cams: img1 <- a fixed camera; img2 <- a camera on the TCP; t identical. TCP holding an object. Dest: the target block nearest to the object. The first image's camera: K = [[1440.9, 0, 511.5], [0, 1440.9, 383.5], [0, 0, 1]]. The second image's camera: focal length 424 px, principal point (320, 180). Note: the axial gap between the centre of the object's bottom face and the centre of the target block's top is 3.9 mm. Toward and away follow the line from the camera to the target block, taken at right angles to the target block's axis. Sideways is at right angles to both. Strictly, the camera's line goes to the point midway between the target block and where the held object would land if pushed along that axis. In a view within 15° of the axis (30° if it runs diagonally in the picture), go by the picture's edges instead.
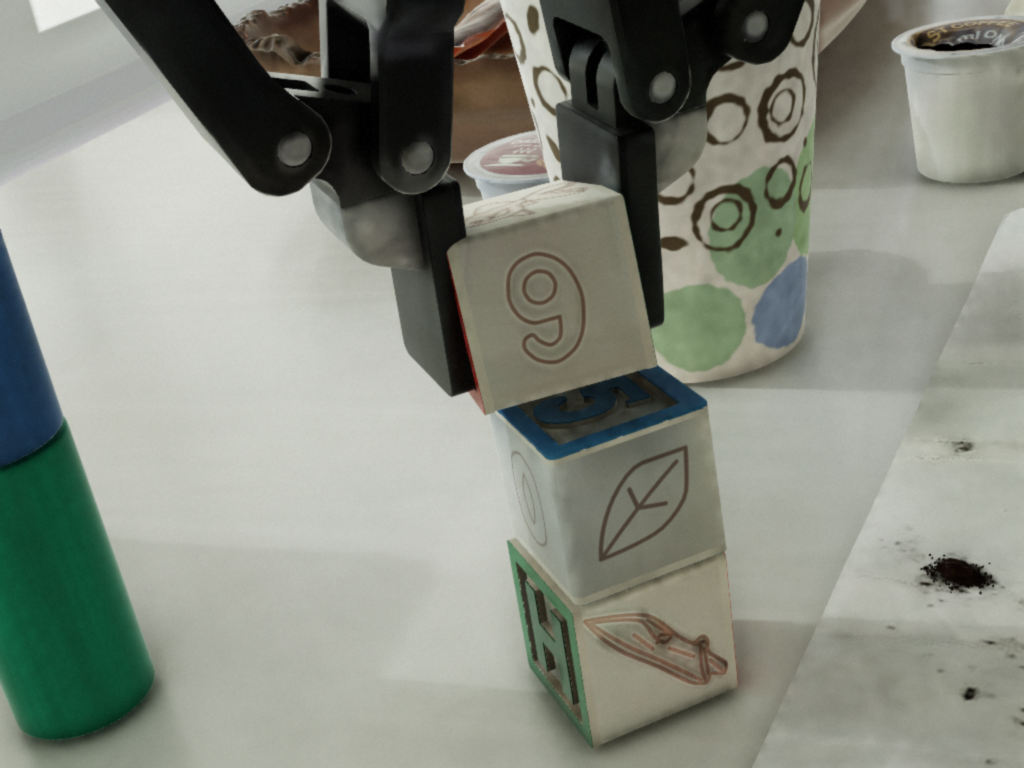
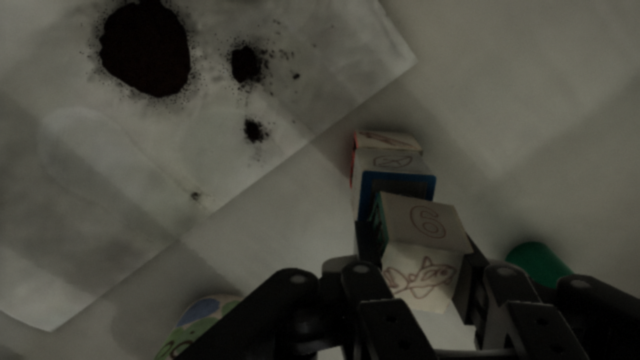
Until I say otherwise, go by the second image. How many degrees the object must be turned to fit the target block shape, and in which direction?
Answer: 8.4° counterclockwise
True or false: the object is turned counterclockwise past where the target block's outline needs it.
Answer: False
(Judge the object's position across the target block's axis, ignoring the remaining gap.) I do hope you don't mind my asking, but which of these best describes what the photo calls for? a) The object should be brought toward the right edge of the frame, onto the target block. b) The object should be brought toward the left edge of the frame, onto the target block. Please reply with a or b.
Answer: b
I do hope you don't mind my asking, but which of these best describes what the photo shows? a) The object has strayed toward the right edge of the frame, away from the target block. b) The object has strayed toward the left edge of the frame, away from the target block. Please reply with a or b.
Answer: a
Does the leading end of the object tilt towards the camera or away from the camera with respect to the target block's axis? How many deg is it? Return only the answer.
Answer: 8.2 degrees towards
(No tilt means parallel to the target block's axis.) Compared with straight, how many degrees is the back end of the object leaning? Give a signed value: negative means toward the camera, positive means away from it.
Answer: +8.2°
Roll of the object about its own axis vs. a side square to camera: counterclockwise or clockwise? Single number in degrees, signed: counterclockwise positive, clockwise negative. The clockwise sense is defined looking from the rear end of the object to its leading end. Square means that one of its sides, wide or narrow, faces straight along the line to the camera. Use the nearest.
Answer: -29.6
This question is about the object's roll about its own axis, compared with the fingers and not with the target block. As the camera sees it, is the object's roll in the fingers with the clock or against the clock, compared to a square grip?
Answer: with the clock
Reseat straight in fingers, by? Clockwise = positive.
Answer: -12.0°
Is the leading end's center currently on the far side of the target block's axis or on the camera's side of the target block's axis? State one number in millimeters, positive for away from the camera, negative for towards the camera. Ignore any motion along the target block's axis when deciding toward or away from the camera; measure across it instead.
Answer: +8.0
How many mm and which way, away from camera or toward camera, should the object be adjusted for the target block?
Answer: 8.0 mm toward the camera.
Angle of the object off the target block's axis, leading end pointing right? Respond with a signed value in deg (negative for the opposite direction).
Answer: +4.0
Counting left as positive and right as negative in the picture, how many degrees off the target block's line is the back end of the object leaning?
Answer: 4.0°
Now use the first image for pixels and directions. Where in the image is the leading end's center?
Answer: (551, 370)
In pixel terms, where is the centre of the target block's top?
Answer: (592, 397)
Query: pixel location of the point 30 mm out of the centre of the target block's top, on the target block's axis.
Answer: (567, 235)
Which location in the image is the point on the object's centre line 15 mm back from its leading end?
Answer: (533, 288)
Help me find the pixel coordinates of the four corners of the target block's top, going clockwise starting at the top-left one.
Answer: (482, 394), (632, 344), (711, 401), (547, 459)
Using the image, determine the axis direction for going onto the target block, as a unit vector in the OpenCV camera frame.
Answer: [0.16, 0.89, 0.43]
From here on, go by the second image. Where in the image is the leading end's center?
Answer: (404, 226)
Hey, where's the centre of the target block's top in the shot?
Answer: (395, 206)
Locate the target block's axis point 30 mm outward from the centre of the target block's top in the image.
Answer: (409, 245)
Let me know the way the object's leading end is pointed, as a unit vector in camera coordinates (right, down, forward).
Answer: [0.01, -0.52, 0.85]
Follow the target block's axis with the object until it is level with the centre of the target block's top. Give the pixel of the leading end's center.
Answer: (402, 222)
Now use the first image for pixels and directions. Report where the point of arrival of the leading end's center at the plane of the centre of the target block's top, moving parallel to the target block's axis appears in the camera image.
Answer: (555, 390)
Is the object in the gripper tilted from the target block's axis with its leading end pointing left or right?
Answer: Right
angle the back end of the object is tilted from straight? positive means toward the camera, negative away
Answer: -8.5°
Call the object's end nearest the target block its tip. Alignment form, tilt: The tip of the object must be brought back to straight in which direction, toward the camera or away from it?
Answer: The tip must be brought back 8.5° away from the camera.
